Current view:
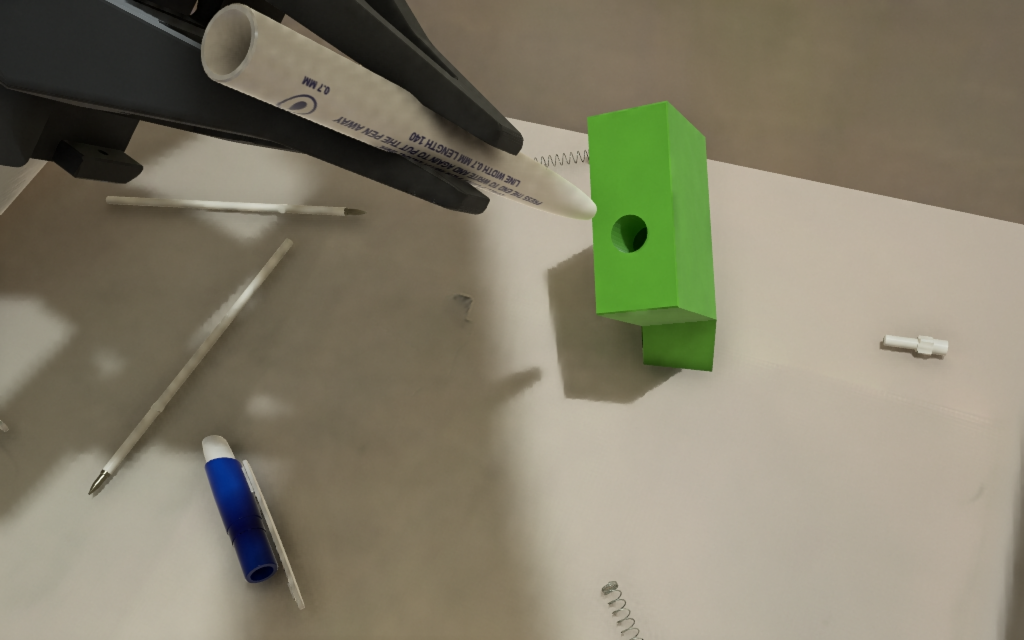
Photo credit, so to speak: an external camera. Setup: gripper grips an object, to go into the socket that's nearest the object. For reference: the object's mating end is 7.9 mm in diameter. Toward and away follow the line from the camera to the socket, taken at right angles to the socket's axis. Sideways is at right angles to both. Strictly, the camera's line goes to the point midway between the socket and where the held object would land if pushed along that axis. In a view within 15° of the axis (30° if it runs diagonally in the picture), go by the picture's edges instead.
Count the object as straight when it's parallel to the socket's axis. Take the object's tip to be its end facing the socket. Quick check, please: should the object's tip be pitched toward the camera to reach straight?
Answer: No
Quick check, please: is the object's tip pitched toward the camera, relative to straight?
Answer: Yes
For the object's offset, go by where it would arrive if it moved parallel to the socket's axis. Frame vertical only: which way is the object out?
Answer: Toward the top
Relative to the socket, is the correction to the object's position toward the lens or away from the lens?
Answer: Toward the lens
